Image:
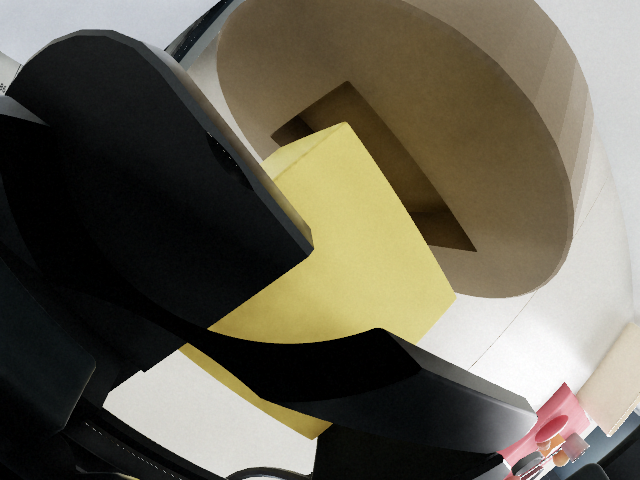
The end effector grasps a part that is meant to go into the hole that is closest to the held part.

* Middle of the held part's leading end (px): [359, 211]
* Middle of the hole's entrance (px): [362, 183]
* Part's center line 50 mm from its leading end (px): [246, 317]
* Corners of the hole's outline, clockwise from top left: [269, 135], [347, 79], [477, 252], [368, 236]
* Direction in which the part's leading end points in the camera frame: [0.72, -0.68, 0.16]
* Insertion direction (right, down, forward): [0.60, -0.77, 0.21]
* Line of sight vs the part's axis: 72°
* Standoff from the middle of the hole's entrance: 6.8 mm
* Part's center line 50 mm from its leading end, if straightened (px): [264, 335]
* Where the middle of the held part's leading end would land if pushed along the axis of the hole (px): [371, 196]
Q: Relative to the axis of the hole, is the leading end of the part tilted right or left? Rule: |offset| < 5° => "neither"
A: Right
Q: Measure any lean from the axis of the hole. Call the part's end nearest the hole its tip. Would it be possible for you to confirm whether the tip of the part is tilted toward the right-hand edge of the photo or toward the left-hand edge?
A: It is tilted toward the right-hand edge.
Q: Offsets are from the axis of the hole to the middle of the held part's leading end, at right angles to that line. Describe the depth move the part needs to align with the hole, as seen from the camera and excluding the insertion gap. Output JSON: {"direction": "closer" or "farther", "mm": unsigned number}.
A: {"direction": "closer", "mm": 3.3}
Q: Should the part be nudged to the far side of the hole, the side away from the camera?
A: No
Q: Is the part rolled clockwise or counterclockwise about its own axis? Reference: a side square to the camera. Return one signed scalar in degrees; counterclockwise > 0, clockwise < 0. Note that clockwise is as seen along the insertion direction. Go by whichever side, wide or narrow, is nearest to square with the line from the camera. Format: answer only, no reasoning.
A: -23
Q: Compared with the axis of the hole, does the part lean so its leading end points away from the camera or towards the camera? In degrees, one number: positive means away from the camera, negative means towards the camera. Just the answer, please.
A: -3
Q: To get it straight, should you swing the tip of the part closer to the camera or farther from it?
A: farther
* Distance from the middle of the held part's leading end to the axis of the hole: 5.8 mm
